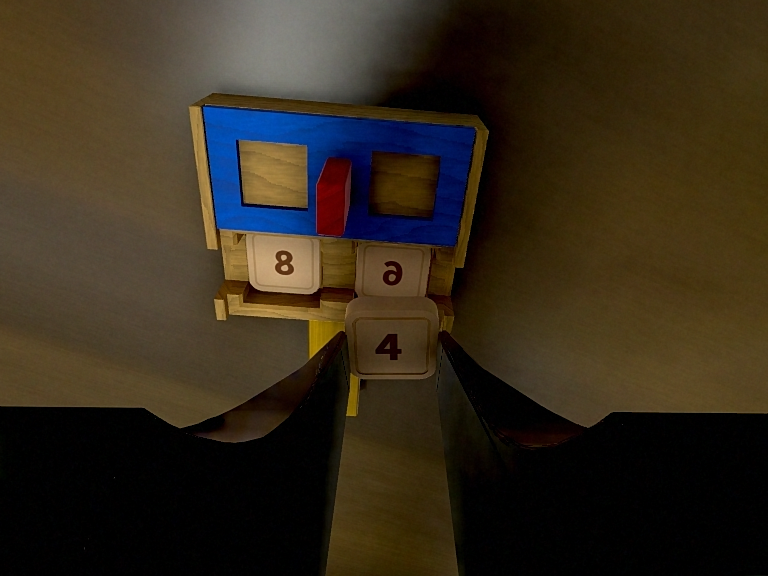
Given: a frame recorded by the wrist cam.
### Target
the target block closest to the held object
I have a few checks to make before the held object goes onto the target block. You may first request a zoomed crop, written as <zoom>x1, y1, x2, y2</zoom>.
<zoom>280, 180, 460, 360</zoom>
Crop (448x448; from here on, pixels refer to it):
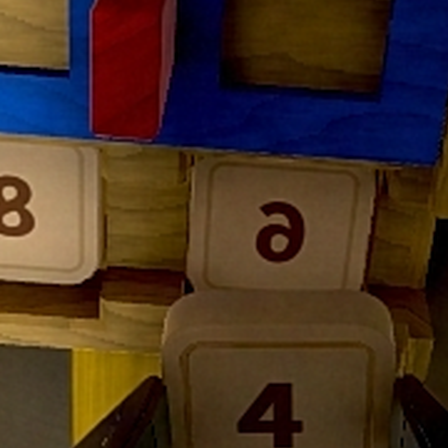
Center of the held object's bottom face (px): (278, 377)
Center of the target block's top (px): (279, 231)
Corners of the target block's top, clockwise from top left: (192, 142), (381, 156), (359, 314), (184, 301)
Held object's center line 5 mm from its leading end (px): (278, 403)
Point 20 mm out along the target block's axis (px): (279, 302)
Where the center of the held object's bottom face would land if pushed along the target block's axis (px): (279, 231)

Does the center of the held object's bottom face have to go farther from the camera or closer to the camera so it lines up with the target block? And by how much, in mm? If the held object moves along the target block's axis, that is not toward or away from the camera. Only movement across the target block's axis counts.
Farther, 0.1 mm

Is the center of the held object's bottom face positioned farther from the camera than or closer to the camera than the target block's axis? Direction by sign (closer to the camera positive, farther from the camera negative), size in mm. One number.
+0.1

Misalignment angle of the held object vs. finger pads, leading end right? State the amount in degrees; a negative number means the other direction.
-1

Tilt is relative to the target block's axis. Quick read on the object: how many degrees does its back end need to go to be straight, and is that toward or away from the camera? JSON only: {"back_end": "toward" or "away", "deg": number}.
{"back_end": "toward", "deg": 3}

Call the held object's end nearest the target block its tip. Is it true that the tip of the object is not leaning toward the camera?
No

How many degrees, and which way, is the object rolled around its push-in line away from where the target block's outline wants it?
5° counterclockwise.

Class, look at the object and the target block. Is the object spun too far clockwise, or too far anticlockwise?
anticlockwise

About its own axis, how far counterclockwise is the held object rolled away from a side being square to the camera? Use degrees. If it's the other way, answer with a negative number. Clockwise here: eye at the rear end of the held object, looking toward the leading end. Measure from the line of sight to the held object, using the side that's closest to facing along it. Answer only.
+1

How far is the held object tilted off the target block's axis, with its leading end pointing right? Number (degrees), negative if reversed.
0

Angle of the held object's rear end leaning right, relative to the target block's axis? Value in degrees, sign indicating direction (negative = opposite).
0
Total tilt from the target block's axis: 3°
